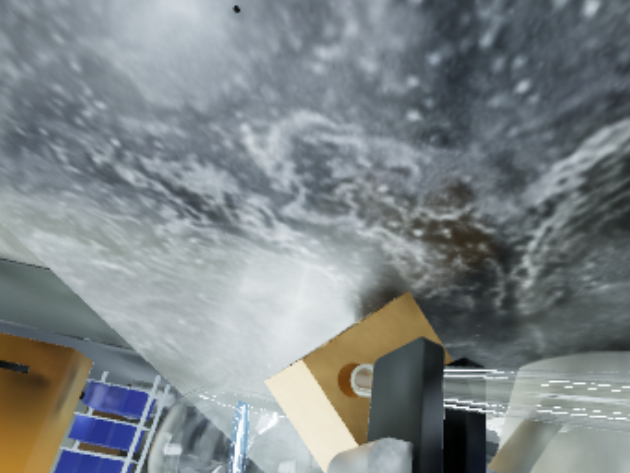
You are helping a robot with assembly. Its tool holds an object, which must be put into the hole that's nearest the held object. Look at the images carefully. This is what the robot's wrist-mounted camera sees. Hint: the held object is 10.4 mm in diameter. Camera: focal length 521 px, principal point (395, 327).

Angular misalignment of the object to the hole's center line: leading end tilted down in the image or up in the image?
Up
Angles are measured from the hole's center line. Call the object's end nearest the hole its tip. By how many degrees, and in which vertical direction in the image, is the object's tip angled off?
12° up
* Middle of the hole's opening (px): (354, 380)
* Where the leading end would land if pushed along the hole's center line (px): (361, 381)
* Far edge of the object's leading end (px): (377, 375)
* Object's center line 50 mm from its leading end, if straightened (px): (453, 348)
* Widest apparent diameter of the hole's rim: 36 px
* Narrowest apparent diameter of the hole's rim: 32 px
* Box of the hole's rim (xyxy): [337, 362, 370, 398]
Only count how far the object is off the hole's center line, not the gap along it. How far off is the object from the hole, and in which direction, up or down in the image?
1.0 mm down
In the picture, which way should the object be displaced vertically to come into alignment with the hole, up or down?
Up
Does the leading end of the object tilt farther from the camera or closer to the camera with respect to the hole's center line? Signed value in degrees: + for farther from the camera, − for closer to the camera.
-2
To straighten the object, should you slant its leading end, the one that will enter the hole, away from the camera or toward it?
away
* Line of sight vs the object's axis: 31°
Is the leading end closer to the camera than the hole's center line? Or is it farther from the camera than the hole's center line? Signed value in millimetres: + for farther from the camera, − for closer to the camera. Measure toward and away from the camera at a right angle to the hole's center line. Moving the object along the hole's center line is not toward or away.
+2.4
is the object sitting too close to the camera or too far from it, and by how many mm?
too far from the camera, 2.4 mm
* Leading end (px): (364, 380)
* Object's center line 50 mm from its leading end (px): (473, 389)
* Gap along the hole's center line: 2.0 mm
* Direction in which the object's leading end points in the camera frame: [-0.56, 0.04, 0.82]
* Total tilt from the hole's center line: 13°
